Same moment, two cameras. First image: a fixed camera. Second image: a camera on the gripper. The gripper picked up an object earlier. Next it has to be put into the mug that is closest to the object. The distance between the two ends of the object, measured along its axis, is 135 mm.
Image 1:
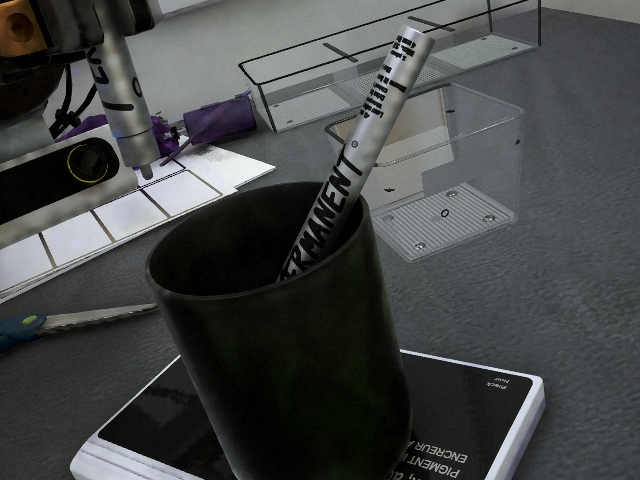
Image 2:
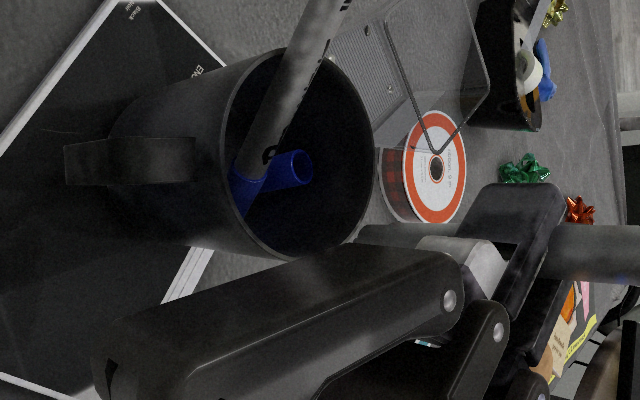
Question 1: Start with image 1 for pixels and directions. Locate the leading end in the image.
(149, 179)

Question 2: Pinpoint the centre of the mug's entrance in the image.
(255, 232)

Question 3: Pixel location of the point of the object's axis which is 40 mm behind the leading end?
(111, 66)

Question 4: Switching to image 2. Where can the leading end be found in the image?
(354, 242)

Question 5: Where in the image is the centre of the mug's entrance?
(309, 155)

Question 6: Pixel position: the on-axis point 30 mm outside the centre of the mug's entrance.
(369, 151)

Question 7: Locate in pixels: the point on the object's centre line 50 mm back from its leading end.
(485, 248)

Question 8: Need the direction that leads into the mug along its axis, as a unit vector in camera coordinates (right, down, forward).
[-0.71, 0.00, 0.70]

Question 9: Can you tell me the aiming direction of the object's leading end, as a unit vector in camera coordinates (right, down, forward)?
[-0.66, 0.03, 0.75]

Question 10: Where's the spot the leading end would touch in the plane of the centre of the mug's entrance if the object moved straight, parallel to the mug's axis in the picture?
(300, 238)

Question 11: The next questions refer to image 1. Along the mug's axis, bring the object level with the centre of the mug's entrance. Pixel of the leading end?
(174, 244)

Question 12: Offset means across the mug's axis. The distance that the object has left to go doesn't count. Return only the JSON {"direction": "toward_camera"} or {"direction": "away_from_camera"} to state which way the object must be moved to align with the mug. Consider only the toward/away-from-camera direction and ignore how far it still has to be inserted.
{"direction": "toward_camera"}

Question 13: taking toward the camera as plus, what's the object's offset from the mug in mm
-13.6 mm

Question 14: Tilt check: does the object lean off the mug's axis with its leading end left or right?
left

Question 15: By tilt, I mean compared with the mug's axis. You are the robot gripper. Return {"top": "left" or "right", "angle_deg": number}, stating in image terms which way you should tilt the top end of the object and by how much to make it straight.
{"top": "left", "angle_deg": 2.9}

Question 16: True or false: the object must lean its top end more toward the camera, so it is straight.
True

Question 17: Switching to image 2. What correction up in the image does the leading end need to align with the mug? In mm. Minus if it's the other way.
31.5

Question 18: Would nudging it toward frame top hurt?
No

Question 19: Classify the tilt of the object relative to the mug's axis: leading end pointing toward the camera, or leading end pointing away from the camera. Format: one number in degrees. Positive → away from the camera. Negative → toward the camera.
3.8

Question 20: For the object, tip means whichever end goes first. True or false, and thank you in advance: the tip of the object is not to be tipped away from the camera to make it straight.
True
